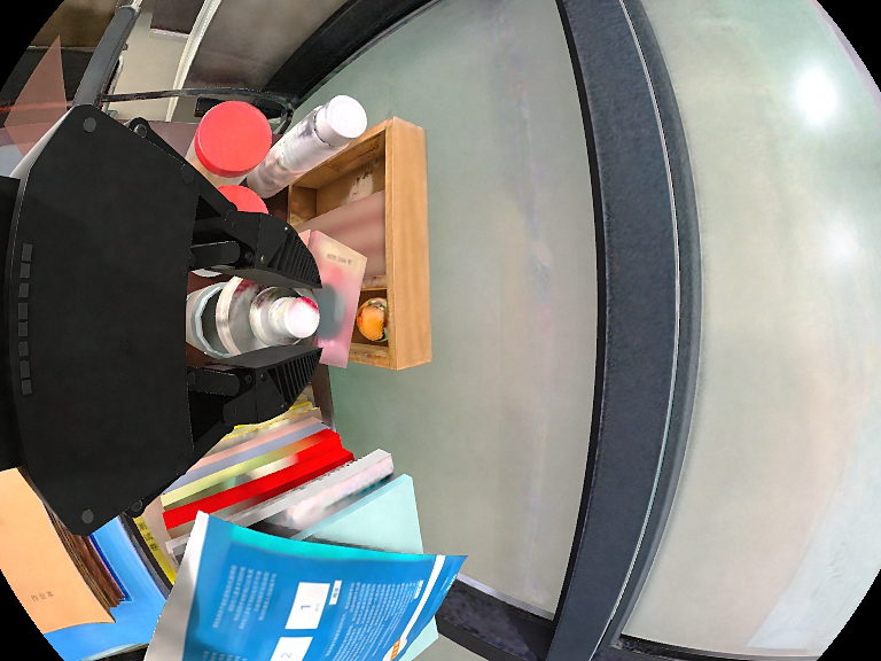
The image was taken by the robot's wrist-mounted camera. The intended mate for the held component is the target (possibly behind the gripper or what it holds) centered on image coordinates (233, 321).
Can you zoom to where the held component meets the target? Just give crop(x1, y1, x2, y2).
crop(180, 230, 340, 390)
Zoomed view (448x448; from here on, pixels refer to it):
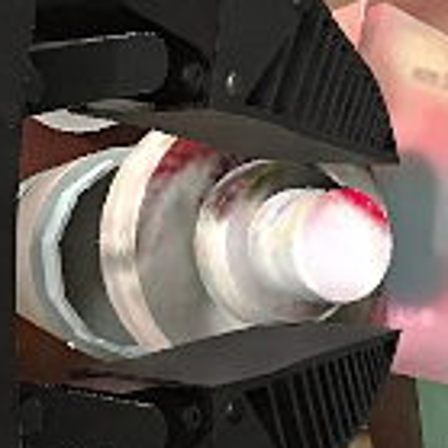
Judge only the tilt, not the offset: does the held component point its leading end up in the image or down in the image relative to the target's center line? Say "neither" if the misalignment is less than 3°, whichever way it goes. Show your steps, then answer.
Leading end at (229, 242)
50 mm back along its center line: (331, 244)
If it were straight, that would be at (323, 245)
The difference has a component of 0.9 px up in the image
At about 5.59 px/mm, that's 0.9 / 5.59 = 0.2 mm
Its tail end leans asin(0.2 / 50) = 0° that way
So: neither
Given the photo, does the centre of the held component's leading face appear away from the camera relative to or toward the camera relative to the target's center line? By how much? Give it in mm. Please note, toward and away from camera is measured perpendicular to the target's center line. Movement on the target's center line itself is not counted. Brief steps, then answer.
Leading end at (229, 242), target at (150, 257)
Gap along the axis ≈ 49.4 mm
Pushed straight on, it lands at (168, 240)
Its miss has a component of 17.1 px away from the camera
Scale that way ≈ 3.46 px/mm
Offset = 17.1 / 3.46 = 4.9 mm
So: 4.9 mm away
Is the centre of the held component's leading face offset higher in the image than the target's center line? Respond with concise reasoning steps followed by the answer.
Leading end at (229, 242), target at (150, 257)
Gap along the axis ≈ 49.4 mm
Pushed straight on, it lands at (168, 240)
Its miss has a component of 17.5 px up in the image
Scale that way ≈ 3.79 px/mm
Offset = 17.5 / 3.79 = 4.6 mm
So: Yes
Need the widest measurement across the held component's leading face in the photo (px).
276
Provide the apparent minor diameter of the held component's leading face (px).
245
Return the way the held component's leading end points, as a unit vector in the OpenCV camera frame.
[-0.78, -0.04, 0.62]
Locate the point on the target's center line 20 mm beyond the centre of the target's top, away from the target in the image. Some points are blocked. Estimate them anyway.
(171, 258)
